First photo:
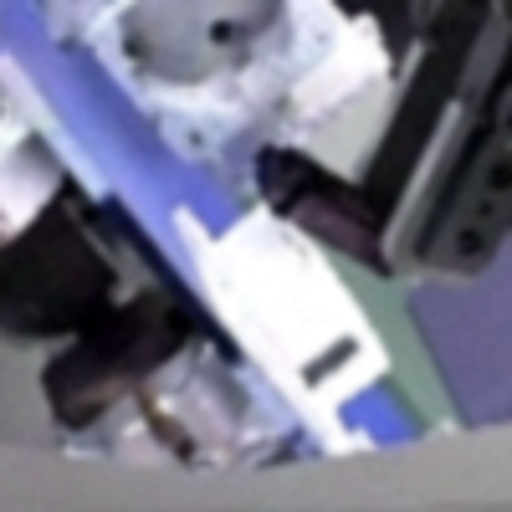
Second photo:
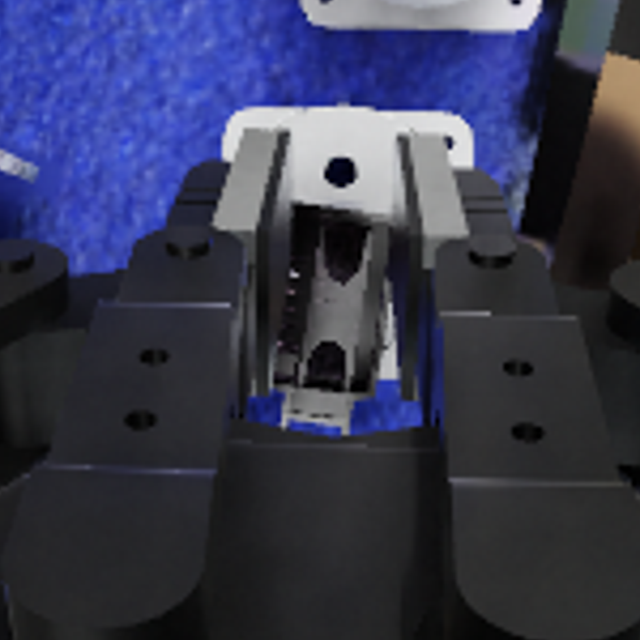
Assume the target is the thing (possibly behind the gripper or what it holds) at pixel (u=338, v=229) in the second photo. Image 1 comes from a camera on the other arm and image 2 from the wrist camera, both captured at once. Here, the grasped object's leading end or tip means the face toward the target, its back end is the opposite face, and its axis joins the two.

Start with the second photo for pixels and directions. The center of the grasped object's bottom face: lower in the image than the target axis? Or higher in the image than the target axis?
lower
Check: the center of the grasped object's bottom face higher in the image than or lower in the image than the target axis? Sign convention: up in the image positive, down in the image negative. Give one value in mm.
-12.6
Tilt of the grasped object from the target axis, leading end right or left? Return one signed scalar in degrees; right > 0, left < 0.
-2
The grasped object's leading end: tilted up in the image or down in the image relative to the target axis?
up
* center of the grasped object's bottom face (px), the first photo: [320, 222]
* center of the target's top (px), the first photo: [328, 281]
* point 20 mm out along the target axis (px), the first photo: [405, 220]
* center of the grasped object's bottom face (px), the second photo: [328, 305]
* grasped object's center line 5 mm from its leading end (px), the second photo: [327, 314]
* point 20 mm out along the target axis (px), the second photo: [329, 211]
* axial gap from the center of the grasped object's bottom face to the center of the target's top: 6.3 mm
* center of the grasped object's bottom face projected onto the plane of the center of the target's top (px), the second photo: [331, 308]
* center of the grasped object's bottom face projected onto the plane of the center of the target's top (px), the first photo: [296, 241]
